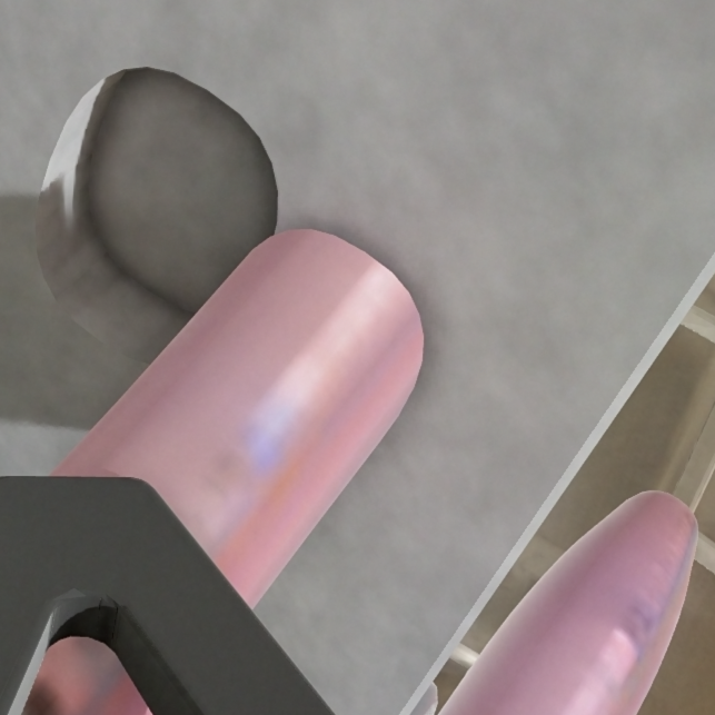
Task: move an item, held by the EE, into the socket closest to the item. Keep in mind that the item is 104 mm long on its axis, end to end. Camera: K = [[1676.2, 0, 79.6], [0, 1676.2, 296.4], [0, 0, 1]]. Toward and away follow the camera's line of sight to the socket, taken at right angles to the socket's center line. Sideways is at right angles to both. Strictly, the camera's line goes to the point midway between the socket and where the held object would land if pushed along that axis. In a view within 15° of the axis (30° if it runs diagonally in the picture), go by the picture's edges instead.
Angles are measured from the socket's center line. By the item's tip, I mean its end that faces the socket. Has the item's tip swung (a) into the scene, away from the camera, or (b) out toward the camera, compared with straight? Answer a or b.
b
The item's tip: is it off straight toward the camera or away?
Toward, by 5°.
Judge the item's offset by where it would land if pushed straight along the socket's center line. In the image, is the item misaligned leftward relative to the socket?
No
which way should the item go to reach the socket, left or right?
left
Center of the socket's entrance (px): (149,224)
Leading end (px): (308,355)
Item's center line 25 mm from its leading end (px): (189,499)
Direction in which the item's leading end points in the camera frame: [0.56, -0.54, 0.63]
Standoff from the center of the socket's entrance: 3.6 mm
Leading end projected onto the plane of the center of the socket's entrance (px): (322,338)
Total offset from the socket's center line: 23.2 mm
